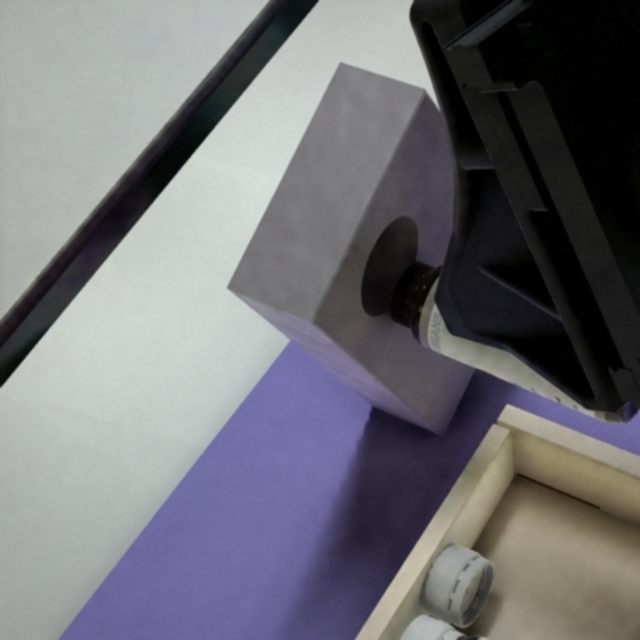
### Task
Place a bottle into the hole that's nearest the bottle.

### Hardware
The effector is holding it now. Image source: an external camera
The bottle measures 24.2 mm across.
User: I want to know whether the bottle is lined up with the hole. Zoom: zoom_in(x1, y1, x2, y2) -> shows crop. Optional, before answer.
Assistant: zoom_in(280, 160, 550, 430)
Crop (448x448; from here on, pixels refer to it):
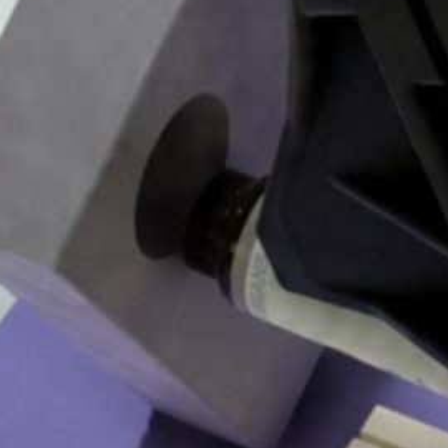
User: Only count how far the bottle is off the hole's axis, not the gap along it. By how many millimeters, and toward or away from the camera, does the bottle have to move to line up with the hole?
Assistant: 10.5 mm toward the camera.
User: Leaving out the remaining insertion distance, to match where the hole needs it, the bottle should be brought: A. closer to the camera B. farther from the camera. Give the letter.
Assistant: A
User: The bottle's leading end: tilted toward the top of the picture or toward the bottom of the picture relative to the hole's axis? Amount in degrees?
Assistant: Up, 1°
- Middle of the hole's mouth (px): (183, 177)
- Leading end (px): (213, 219)
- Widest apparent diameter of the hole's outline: 176 px
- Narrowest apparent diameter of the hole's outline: 76 px
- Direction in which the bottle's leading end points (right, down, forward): [-0.82, -0.35, 0.45]
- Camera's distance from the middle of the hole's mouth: 44.3 cm
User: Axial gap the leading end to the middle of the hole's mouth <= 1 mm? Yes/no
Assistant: No
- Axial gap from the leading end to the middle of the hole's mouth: 0.29 cm
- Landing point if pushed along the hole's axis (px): (198, 213)
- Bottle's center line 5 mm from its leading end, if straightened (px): (238, 229)
